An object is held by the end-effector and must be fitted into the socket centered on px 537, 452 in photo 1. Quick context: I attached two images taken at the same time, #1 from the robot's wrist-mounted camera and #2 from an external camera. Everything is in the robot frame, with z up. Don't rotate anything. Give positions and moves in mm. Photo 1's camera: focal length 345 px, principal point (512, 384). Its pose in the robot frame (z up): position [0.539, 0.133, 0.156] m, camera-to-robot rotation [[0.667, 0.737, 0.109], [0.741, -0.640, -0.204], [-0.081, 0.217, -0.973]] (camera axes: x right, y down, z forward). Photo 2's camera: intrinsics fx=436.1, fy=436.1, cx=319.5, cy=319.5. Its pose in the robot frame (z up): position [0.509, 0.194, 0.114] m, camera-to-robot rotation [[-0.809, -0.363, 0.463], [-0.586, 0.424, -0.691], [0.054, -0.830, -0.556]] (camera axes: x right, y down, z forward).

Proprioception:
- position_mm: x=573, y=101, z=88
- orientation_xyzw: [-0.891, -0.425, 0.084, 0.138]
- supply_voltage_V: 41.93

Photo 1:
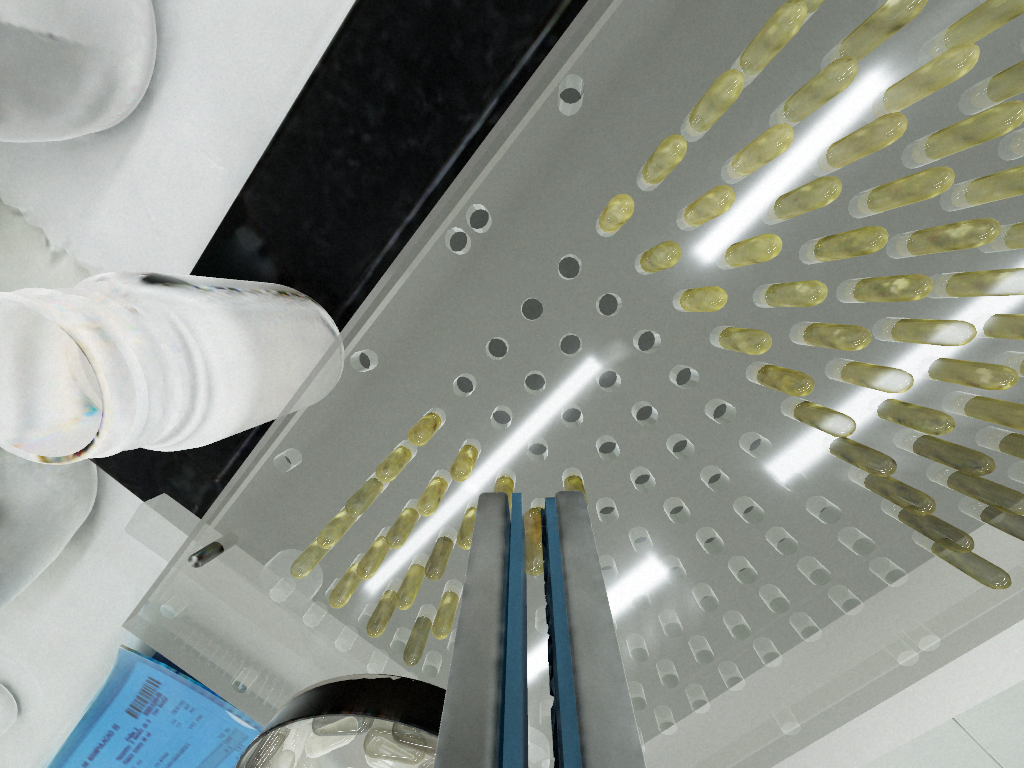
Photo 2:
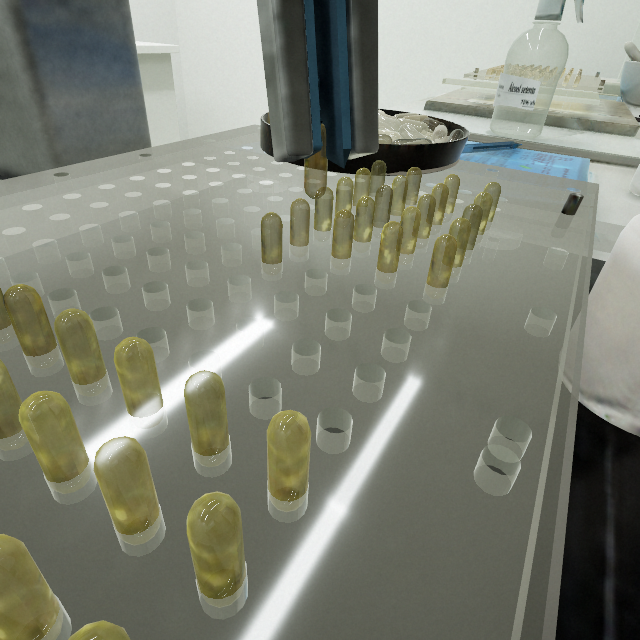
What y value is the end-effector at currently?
101 mm

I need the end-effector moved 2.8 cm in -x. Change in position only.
x=-28, y=0, z=0
